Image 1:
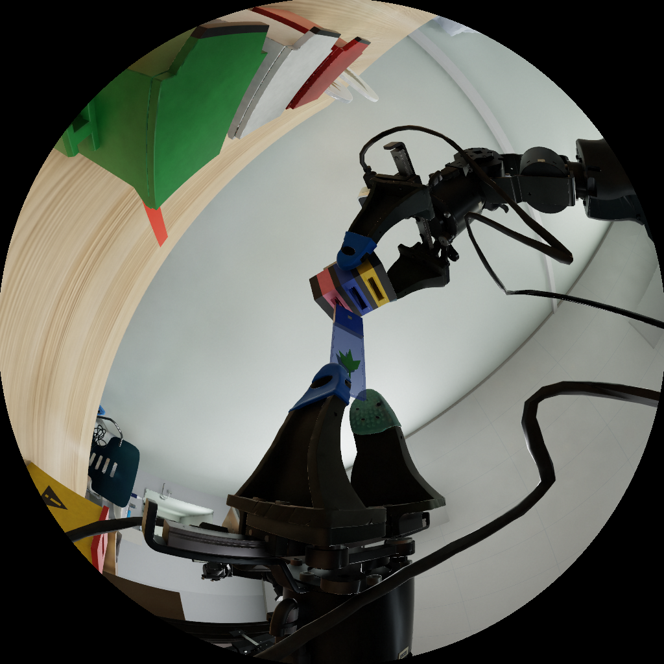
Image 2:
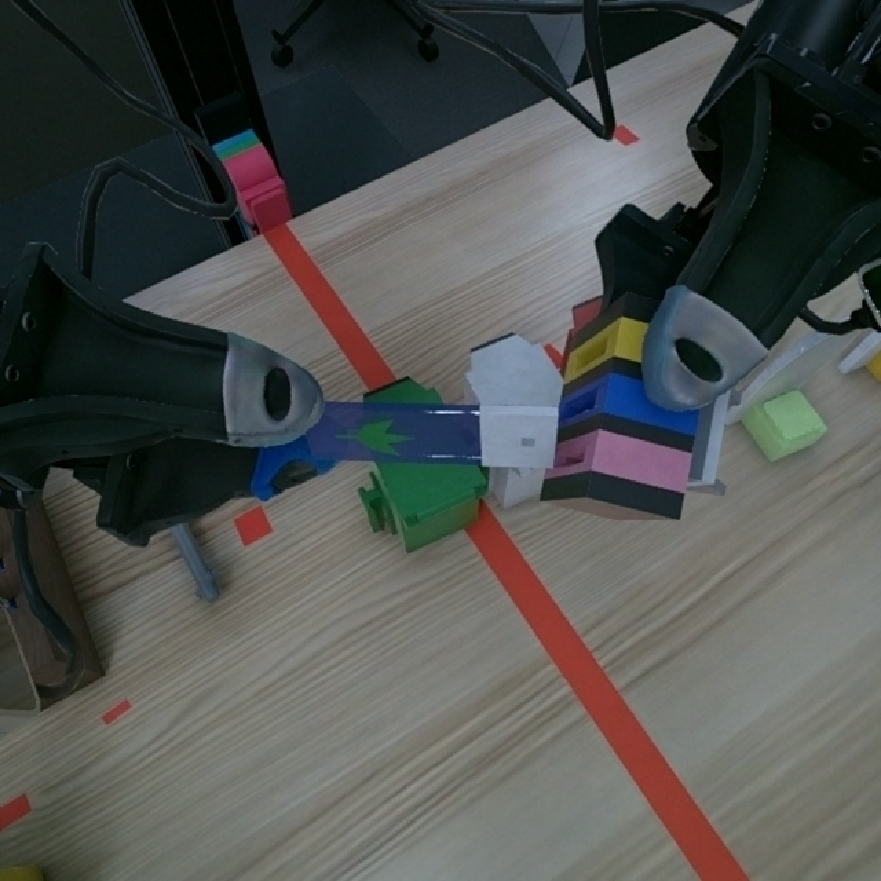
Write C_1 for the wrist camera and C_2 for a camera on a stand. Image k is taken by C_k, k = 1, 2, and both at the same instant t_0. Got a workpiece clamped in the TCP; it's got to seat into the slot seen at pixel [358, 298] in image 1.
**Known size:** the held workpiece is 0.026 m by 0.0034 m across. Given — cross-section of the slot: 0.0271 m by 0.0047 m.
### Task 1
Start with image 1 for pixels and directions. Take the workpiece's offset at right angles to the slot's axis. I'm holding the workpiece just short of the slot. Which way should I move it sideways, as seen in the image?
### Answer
Right.
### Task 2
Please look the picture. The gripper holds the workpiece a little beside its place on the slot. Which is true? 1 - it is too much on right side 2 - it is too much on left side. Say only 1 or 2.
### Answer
2
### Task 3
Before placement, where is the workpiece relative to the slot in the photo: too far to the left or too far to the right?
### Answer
It's too far to the left.
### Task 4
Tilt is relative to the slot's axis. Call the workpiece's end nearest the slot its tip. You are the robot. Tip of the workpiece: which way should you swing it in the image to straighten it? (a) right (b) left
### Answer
b
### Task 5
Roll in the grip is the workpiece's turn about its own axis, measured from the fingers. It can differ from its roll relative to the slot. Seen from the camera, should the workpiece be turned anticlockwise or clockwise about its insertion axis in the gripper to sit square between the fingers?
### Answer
Clockwise
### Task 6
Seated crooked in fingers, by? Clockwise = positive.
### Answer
-14°
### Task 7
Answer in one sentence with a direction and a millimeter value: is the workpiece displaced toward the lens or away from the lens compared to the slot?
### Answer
It is displaced 4.6 mm away from the lens.
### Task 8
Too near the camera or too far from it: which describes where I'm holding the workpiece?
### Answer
Too far from it.
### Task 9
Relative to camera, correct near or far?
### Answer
Near
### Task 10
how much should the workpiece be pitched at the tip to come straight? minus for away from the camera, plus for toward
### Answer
+14°
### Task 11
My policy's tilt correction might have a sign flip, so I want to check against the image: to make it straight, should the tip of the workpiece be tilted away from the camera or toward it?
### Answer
The tip should be tilted toward the camera.
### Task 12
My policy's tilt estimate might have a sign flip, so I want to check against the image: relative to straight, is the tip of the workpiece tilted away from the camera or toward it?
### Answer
The tip is tilted away from the camera.
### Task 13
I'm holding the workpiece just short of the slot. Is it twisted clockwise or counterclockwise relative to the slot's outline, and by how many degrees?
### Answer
Counterclockwise, 29 degrees.
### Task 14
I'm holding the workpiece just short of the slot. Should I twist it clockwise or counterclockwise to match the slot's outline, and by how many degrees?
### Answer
Clockwise, 29 degrees.
